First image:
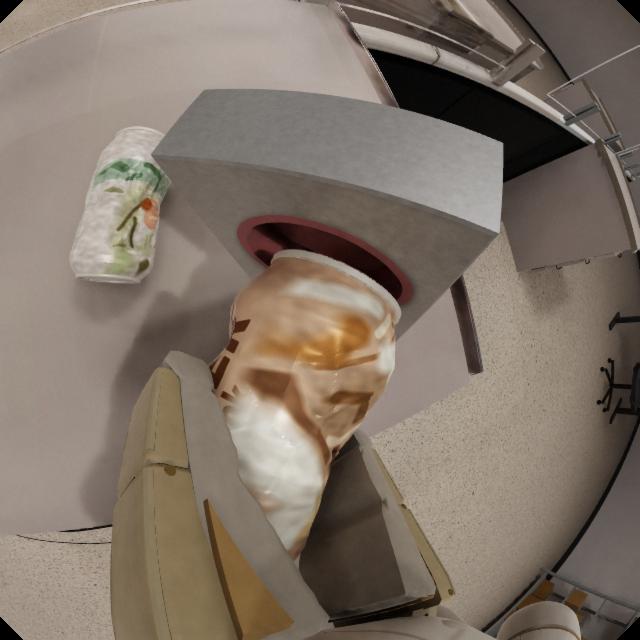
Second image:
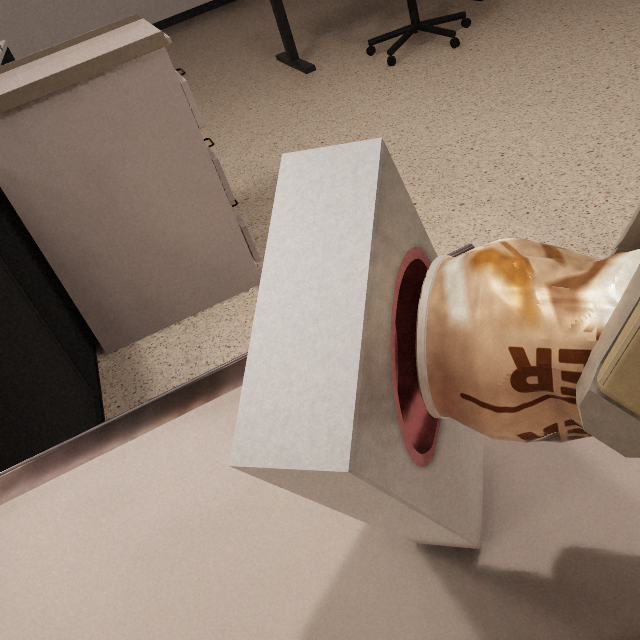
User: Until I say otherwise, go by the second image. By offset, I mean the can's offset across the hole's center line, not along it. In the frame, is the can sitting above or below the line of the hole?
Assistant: Above
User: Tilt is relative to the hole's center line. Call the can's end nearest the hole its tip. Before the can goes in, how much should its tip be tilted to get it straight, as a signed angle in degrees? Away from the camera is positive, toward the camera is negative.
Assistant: -3°
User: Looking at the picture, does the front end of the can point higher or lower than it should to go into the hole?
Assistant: higher
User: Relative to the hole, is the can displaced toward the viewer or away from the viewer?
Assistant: Away from the viewer
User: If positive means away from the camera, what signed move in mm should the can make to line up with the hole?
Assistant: -5 mm
